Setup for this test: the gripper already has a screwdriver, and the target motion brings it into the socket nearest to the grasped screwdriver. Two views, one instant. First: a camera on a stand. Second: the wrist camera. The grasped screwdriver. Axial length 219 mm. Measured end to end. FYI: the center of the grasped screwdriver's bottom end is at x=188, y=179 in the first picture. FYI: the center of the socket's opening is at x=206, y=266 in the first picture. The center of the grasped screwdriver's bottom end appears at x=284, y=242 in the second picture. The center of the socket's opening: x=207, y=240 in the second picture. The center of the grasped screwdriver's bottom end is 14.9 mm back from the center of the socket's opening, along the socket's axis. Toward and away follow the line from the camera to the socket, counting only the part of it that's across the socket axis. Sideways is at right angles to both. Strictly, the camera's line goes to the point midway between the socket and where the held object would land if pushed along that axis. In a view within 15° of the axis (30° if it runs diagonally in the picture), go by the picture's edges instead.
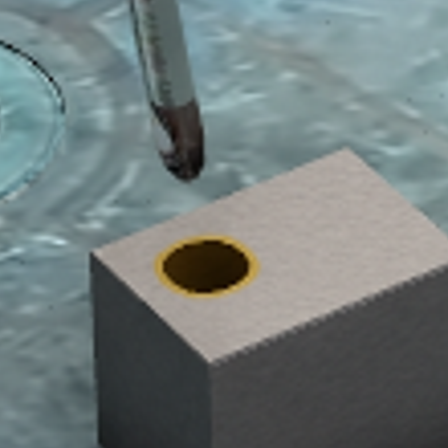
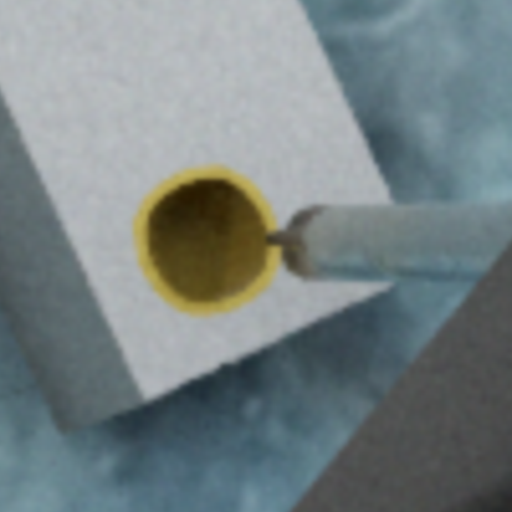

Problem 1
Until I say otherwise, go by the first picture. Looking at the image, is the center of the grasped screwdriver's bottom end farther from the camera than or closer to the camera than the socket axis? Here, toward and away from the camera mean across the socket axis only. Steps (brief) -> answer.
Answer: The first picture: leading end at x=188, y=179, socket at x=206, y=266
The second picture: leading end at x=284, y=242, socket at x=207, y=240
Let g be the gap along the axis, d the offset away from the first picture's camera, and s the offset to the right in the first picture
s ≈ -1.8 mm
In the first picture it looks 10.4 mm out along the axis: 0.8 g + 0.6 d = 10.4
In the second picture it looks 5.4 mm out along the axis: 0.29 g - 0.8 d + 0.52 s = 5.4
Solving: g = 14.9 mm, d = -2.5 mm
Answer: Closer

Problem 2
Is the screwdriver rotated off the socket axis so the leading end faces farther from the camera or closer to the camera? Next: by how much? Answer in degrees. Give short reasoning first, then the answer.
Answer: Leading end at x=188, y=179
20 mm back along its center line: x=161, y=50
If it were straight, that would be at x=183, y=42
The difference has a component of 5.7 px closer to the camera
At about 4.97 px/mm, that's 5.7 / 4.97 = 1.1 mm
Its tail end leans asin(1.1 / 20) = 3° that way, so its leading end points farther from the camera
Answer: 3 degrees farther

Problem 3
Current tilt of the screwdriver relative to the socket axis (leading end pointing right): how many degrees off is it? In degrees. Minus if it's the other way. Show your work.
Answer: Leading end at x=188, y=179
20 mm back along its center line: x=161, y=50
If it were straight, that would be at x=183, y=42
The difference has a component of 21.4 px left
At about 8.54 px/mm, that's 21.4 / 8.54 = 2.5 mm
Its tail end leans asin(2.5 / 20) = 7° that way, so its leading end points right
Answer: 7

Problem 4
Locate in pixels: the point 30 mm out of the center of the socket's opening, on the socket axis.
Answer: x=198, y=63

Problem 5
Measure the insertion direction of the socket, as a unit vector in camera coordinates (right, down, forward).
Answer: [0.00, 0.82, 0.58]

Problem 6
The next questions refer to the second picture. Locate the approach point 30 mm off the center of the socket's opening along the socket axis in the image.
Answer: x=309, y=189

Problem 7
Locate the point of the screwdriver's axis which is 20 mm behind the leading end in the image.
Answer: x=368, y=243

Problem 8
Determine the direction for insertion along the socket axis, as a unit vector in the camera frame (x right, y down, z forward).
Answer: [-0.36, 0.16, 0.92]

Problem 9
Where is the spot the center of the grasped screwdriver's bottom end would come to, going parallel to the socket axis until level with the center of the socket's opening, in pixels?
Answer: x=235, y=265

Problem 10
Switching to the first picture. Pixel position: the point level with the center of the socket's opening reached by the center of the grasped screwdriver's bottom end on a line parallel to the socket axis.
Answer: x=192, y=279
